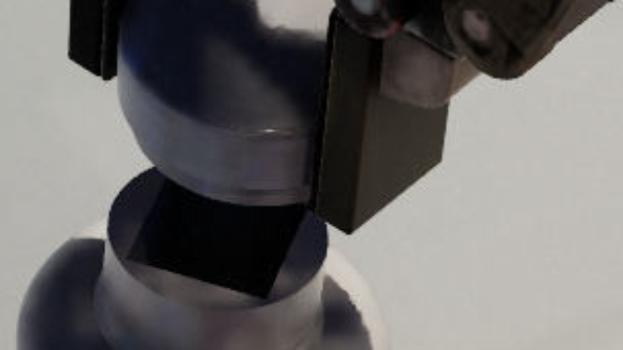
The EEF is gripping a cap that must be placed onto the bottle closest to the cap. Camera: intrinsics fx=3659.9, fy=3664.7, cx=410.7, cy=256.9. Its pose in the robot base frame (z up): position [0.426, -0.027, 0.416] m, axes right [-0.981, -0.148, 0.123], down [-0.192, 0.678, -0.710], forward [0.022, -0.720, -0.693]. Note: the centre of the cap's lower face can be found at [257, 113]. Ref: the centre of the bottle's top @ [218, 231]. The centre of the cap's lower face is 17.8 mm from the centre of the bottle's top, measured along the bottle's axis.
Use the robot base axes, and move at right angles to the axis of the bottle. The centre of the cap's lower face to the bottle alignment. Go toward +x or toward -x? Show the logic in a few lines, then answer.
Move to the right ≈ -3.4 mm, along [-1.00, -0.10, 0.00]
Move further from the camera ≈ -6.2 mm, along [0.10, -1.00, 0.00]
x: -3.4 × -1.0 + -6.2 × 0.1 = 2.8 mm
Answer: +x

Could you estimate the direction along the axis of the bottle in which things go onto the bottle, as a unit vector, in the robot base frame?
[0.00, 0.00, -1.00]

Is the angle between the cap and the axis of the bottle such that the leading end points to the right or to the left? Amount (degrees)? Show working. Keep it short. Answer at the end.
Leading end at [257, 113]
10 mm back along its center line: [261, 62]
If it were straight, that would be at [264, 60]
The difference has a component of 2.9 px to the left
At about 7.19 px/mm, that's 2.9 / 7.19 = 0.4 mm
Its rear end leans asin(0.4 / 10) = 2° that way, so its leading end points to the right
Answer: Right, 2°

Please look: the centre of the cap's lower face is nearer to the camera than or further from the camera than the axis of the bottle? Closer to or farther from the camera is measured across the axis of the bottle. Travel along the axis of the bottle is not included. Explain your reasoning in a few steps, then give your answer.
Leading end at [257, 113], bottle at [218, 231]
Gap along the axis ≈ 17.8 mm
Pushed straight on, it lands at [245, 204]
Its miss has a component of 29.9 px further from the camera
Scale that way ≈ 4.81 px/mm
Offset = 29.9 / 4.81 = 6.2 mm
Answer: Further

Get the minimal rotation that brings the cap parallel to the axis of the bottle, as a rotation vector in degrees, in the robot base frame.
[3, -2, 0]

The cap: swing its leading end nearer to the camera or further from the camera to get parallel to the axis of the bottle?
Nearer

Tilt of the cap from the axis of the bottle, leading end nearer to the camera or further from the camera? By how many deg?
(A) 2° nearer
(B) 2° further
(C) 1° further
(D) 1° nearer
B

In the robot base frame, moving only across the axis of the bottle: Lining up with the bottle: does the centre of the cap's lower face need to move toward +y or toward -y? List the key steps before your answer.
Move to the right ≈ -3.4 mm, along [-1.00, -0.10, 0.00]
Move further from the camera ≈ -6.2 mm, along [0.10, -1.00, 0.00]
y: -3.4 × -0.1 + -6.2 × -1.0 = 6.5 mm
Answer: +y

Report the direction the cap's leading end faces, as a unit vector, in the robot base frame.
[-0.04, -0.05, -1.00]

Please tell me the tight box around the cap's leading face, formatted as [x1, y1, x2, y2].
[129, 26, 384, 205]

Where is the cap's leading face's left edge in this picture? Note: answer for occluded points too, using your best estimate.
[129, 101]

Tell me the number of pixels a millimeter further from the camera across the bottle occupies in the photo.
4.9

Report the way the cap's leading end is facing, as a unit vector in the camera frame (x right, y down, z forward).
[-0.08, 0.68, 0.72]

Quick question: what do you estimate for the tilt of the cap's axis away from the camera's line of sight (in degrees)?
46°
